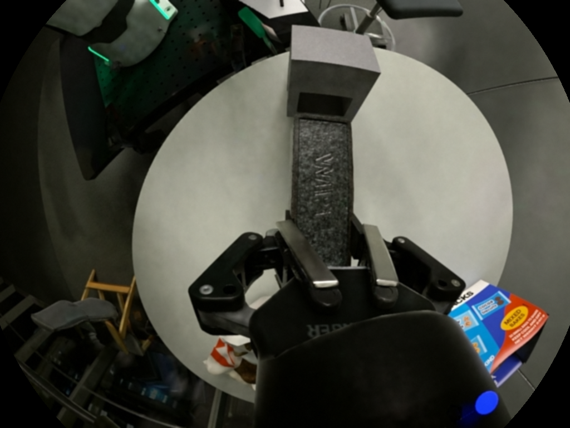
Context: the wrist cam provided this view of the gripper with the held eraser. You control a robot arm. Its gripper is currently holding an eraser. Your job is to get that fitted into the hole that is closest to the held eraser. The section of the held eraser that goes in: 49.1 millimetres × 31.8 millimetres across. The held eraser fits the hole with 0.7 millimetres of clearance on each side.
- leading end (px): [319, 123]
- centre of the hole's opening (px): [323, 104]
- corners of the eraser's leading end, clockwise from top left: [295, 112], [349, 118], [338, 133], [292, 128]
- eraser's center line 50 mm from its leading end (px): [319, 177]
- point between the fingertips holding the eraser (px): [318, 221]
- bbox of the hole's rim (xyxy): [296, 91, 353, 116]
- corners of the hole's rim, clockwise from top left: [299, 91], [353, 98], [343, 116], [296, 112]
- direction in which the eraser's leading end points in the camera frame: [0.03, -1.00, 0.04]
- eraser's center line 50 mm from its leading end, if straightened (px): [320, 176]
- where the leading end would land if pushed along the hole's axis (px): [318, 99]
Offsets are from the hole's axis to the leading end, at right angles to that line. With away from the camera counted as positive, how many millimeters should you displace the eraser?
8.5 mm
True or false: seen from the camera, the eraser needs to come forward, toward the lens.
False
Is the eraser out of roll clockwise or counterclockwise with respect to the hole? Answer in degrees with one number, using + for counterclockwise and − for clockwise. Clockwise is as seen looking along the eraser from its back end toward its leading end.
-1
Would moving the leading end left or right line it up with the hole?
right
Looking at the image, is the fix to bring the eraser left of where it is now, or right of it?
The fix is to bring it right.
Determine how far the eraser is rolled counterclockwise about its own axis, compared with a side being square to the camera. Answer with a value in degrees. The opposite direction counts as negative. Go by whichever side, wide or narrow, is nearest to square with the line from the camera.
-13
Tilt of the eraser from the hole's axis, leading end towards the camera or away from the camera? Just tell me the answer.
towards
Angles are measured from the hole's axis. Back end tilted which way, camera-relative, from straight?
Away from the camera.
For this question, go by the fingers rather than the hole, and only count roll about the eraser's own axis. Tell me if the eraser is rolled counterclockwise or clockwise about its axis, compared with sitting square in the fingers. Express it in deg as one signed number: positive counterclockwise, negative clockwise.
-2
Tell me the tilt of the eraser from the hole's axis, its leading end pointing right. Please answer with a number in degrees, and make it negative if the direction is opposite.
1
